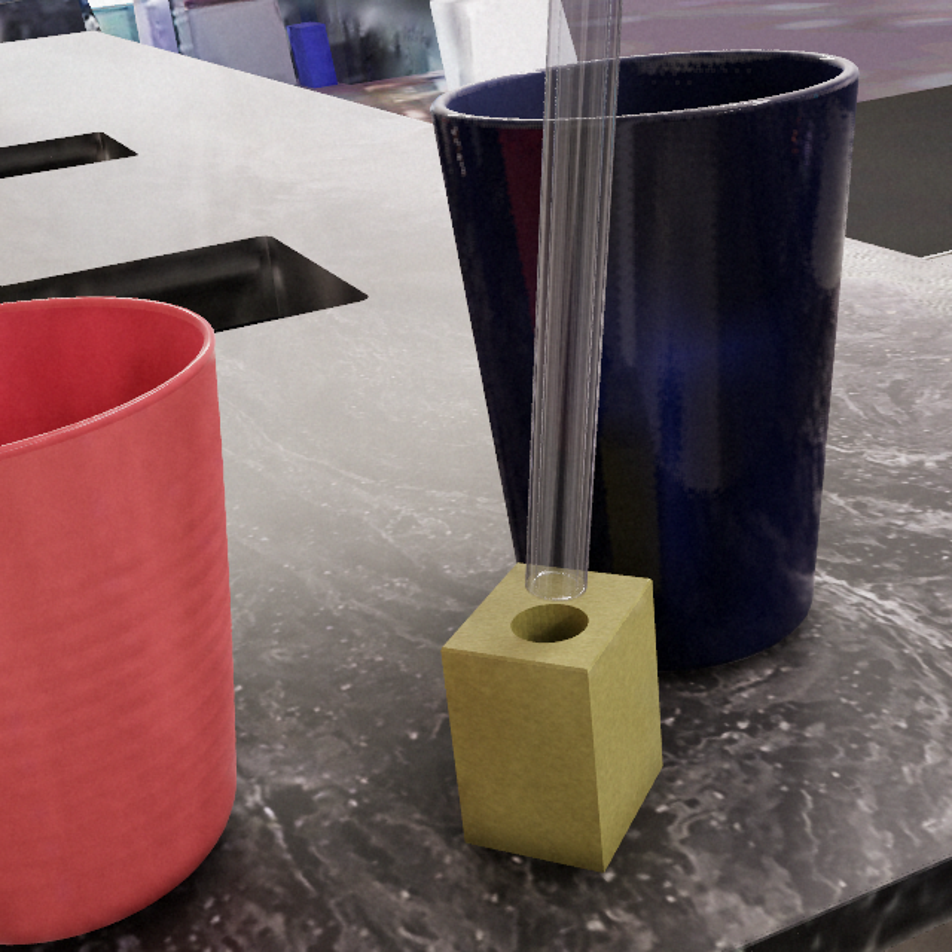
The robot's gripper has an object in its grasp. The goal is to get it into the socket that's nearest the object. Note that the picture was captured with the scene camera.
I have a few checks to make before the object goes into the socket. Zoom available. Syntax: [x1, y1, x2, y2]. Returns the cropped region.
[350, 340, 710, 700]
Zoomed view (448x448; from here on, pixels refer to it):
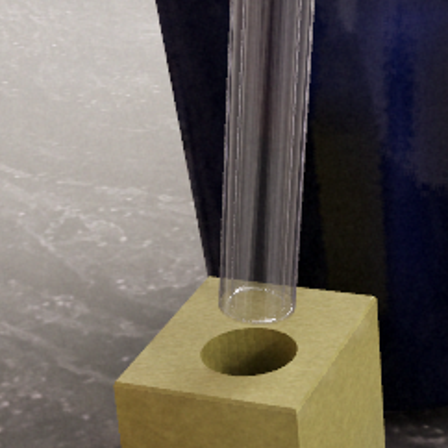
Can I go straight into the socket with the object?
Not yet. Swing the object's upper end 7 degrees left and 3 degrees farther from the camera, pivoting on its leading end. Move the object 1.5 mm left and 4.4 mm farther from the camera. Then guide it straight in.
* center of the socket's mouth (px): x=248, y=351
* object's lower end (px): x=256, y=305
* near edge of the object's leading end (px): x=258, y=325
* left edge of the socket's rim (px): x=200, y=355
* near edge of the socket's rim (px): x=250, y=376
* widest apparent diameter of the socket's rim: 97 px
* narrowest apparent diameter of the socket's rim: 48 px
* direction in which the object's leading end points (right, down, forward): [-0.02, 0.90, 0.44]
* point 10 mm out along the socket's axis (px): x=242, y=280
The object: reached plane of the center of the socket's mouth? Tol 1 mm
no
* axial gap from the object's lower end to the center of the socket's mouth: 8.6 mm
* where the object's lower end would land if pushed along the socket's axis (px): x=262, y=367
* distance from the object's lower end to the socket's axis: 4.6 mm
